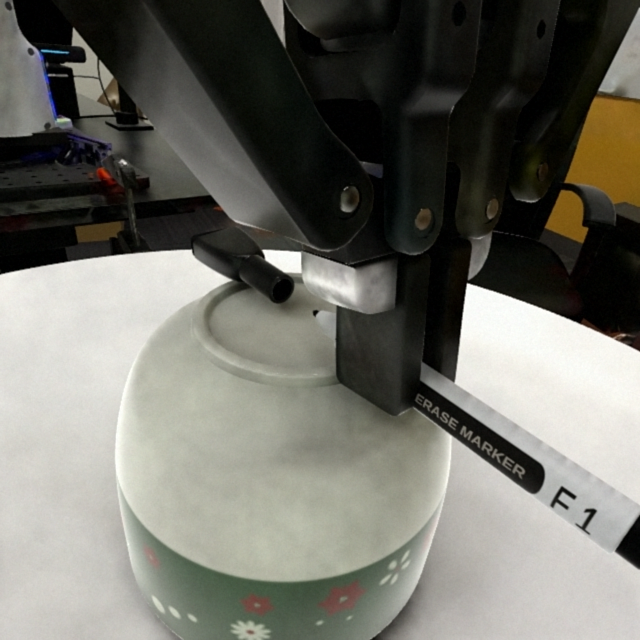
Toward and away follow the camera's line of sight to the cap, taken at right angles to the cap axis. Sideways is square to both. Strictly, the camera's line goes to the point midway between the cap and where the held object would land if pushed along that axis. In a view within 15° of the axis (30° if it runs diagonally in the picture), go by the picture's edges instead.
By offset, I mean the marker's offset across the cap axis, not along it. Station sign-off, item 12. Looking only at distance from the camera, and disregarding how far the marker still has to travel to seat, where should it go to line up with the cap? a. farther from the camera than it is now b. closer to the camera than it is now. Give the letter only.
a

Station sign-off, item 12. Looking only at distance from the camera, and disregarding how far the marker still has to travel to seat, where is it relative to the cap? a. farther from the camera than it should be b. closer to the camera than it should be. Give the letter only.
b
